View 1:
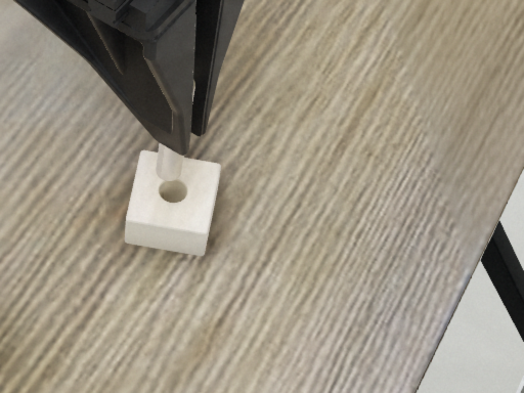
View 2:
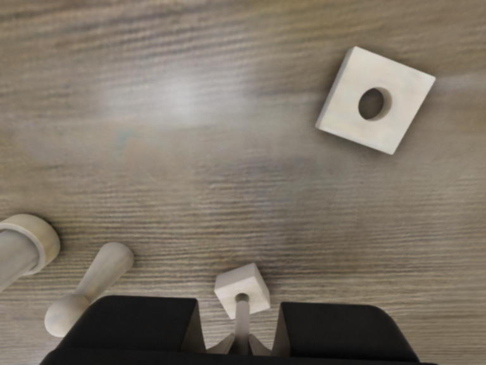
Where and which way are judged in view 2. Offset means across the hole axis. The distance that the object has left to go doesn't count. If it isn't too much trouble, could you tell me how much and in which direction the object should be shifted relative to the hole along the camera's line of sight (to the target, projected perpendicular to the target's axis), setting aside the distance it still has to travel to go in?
3.0 mm away from the camera
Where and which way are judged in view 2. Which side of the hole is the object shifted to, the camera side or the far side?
The camera side, 3.0 mm.
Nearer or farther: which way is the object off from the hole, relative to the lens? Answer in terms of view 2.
Nearer
